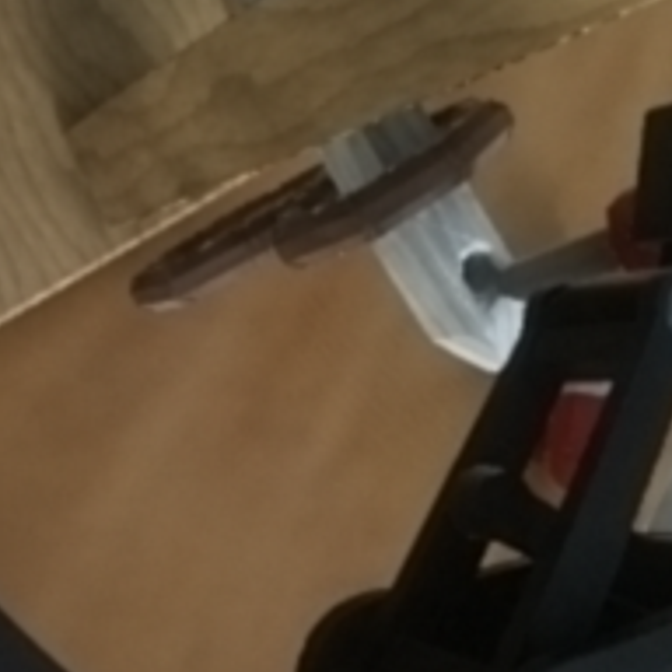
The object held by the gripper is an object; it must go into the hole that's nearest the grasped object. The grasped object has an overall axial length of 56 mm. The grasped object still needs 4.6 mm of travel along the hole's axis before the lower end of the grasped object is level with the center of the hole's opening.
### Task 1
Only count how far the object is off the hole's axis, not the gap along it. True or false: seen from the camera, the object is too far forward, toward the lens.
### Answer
True
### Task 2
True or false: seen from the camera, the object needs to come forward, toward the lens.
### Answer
False
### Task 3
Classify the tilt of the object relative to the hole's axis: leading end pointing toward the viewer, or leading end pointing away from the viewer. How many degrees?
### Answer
Toward, 1 degree
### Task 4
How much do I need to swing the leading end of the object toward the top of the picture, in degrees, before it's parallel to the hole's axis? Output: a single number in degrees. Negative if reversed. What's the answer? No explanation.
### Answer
5
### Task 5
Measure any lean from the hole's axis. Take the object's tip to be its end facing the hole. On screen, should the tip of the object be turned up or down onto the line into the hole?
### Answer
up
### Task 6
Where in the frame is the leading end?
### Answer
(501, 288)
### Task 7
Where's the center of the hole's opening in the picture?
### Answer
(484, 271)
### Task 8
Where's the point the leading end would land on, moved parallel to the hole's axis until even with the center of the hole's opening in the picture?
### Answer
(480, 293)
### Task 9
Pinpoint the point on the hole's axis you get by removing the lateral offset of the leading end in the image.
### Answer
(505, 266)
